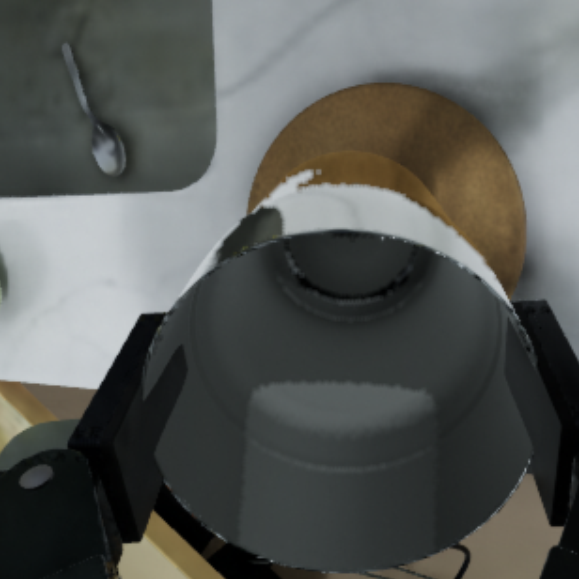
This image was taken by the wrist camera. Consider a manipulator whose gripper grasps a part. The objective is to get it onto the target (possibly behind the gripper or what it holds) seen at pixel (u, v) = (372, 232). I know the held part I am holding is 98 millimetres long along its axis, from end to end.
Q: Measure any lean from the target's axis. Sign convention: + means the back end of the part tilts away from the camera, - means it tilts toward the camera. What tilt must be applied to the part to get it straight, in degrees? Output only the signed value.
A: +19

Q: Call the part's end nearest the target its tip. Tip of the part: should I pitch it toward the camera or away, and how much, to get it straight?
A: Toward, 19°

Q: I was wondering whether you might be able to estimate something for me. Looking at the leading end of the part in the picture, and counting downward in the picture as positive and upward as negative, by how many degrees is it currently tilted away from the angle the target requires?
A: -18°

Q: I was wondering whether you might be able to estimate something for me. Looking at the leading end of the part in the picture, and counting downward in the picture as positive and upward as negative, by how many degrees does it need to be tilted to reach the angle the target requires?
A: +18°
